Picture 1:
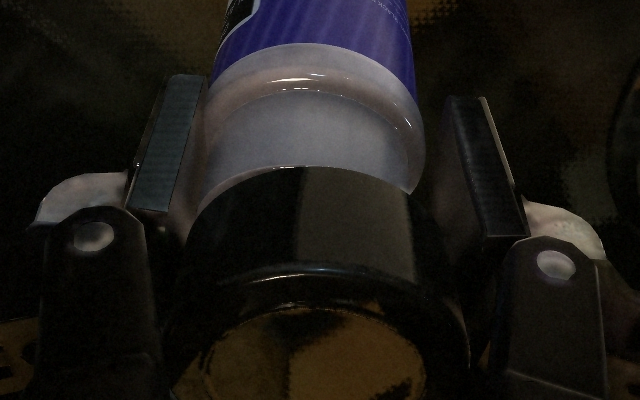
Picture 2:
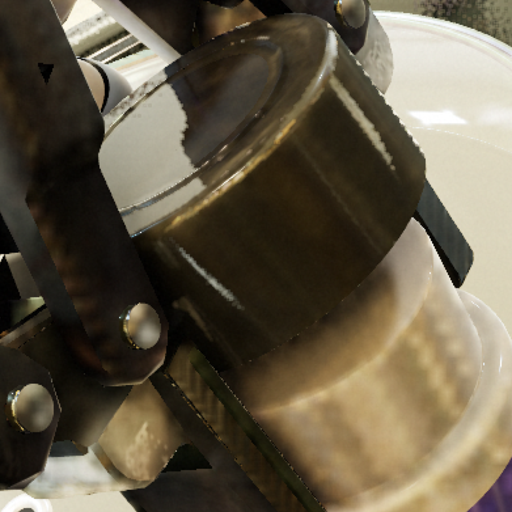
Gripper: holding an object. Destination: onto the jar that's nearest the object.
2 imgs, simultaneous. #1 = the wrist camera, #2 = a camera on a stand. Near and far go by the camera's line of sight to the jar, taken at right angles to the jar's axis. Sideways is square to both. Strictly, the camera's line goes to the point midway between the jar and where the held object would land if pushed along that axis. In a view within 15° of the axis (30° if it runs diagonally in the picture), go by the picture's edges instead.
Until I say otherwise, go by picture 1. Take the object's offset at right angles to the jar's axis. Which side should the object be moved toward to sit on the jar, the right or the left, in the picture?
left

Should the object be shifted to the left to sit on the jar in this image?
Yes

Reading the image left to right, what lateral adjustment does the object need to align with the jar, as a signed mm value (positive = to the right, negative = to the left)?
-2.6 mm

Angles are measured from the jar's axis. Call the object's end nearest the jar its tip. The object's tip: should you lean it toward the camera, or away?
toward
